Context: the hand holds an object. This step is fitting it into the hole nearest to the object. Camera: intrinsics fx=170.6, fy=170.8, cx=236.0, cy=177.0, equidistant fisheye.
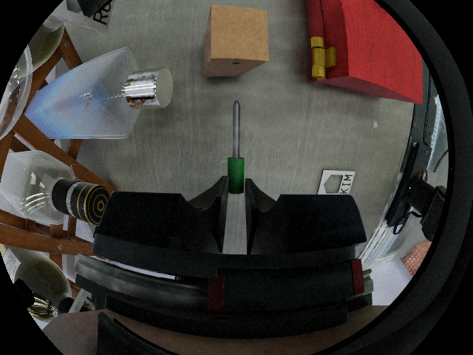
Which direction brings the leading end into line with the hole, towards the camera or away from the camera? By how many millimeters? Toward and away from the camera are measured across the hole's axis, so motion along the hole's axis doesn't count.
Unclear from this view: probably between 12.0 mm towards and 4.0 mm away. A closer look or another angle would help.
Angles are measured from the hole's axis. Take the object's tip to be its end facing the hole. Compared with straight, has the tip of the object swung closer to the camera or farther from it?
farther
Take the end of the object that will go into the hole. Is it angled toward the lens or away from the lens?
Away from the lens
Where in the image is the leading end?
x=236, y=100
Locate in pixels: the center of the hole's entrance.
x=236, y=63
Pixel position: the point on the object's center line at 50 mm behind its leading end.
x=236, y=159
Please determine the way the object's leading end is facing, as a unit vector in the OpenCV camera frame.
[0.01, -0.97, -0.25]
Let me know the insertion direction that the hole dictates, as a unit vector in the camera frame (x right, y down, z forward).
[-0.01, -0.90, -0.43]
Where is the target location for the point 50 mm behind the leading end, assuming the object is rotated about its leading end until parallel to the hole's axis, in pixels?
x=237, y=157
